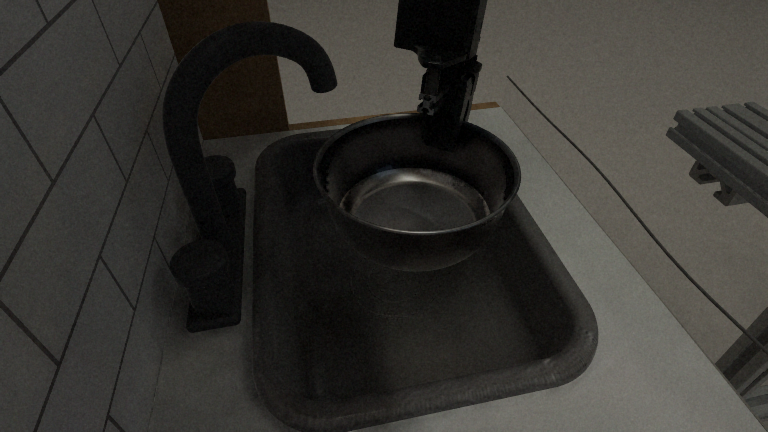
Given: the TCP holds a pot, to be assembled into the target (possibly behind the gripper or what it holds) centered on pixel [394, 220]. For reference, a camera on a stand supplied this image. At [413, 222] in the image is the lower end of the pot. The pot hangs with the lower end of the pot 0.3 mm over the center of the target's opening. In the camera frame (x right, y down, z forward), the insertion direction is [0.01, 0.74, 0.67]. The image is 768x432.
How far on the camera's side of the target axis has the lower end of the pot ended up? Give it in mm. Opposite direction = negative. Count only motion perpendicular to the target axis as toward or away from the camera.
1.7
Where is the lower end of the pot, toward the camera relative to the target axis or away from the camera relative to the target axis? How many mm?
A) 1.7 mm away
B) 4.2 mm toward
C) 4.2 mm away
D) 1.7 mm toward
D
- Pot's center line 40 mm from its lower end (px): [415, 172]
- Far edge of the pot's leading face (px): [413, 181]
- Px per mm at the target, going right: 1.5
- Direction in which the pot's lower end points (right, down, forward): [0.02, 0.75, 0.67]
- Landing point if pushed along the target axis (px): [413, 222]
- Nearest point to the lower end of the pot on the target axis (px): [394, 219]
